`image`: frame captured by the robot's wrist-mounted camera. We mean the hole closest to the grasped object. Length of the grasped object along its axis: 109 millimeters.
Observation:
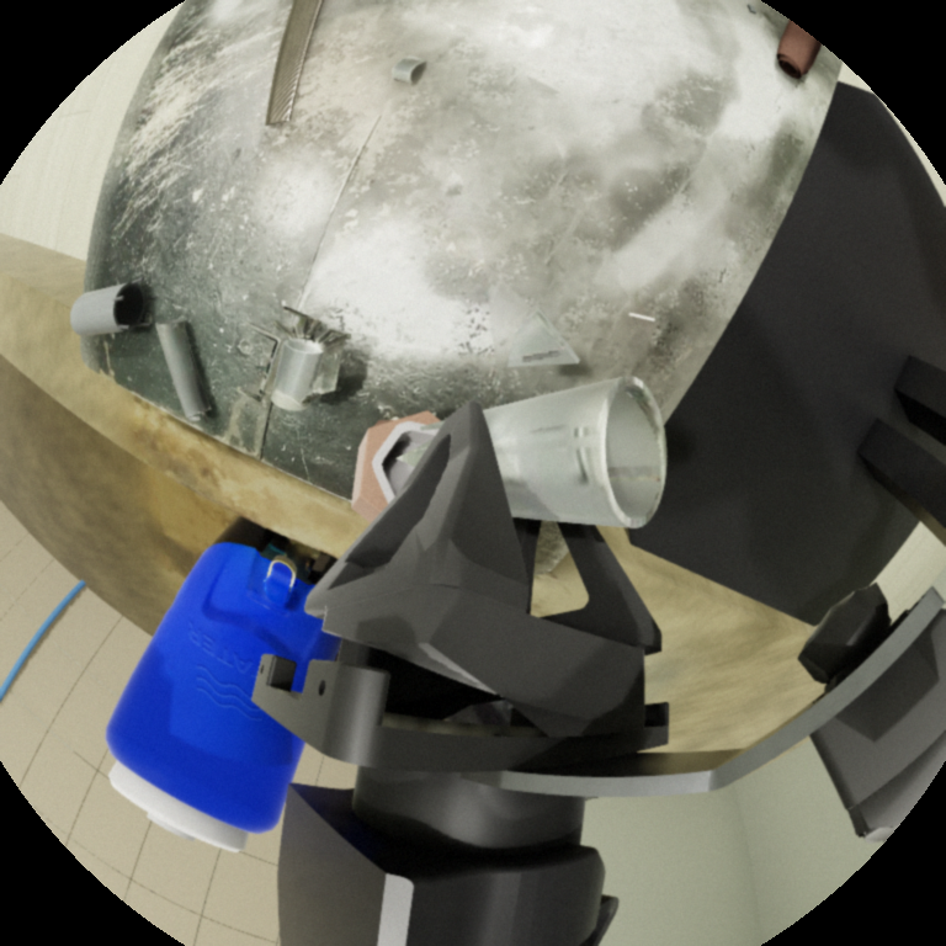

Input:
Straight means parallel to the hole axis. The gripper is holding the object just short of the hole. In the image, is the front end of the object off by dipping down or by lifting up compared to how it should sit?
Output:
up
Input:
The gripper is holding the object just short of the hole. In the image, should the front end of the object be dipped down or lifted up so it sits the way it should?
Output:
down
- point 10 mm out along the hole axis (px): (430, 465)
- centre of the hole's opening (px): (423, 471)
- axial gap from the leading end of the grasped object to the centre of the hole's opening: 8.1 mm
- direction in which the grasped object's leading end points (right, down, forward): [-0.57, 0.02, 0.82]
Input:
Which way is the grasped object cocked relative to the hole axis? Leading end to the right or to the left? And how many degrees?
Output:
10 deg left
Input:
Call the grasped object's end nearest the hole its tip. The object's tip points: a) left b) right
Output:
a
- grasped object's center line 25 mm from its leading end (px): (458, 464)
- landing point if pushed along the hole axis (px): (424, 471)
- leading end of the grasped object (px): (429, 466)
